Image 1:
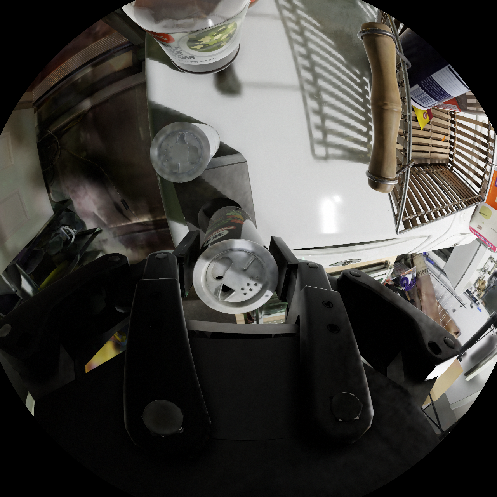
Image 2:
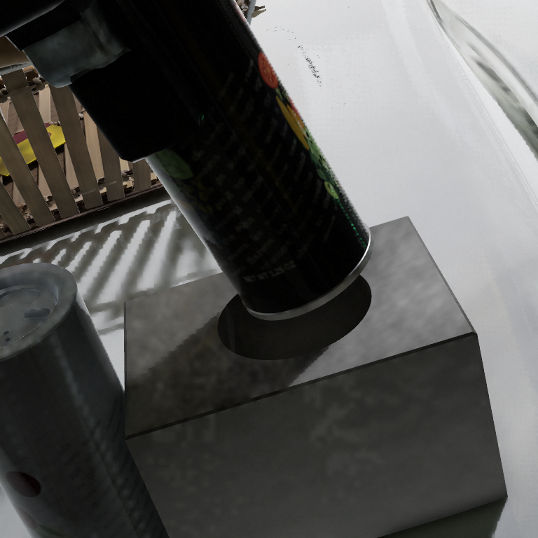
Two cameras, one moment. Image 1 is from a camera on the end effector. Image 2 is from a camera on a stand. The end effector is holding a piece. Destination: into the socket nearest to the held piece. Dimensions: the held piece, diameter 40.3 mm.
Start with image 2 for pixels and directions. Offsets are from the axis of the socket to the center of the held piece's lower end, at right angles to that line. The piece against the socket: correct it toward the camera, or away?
toward the camera
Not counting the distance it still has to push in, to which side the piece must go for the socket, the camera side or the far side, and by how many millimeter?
To the camera side, 7 mm.
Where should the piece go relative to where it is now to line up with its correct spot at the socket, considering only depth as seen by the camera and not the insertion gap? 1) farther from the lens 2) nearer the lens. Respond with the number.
2
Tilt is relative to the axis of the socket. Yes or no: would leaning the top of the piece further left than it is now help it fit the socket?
no
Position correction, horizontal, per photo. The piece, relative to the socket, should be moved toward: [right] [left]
Left
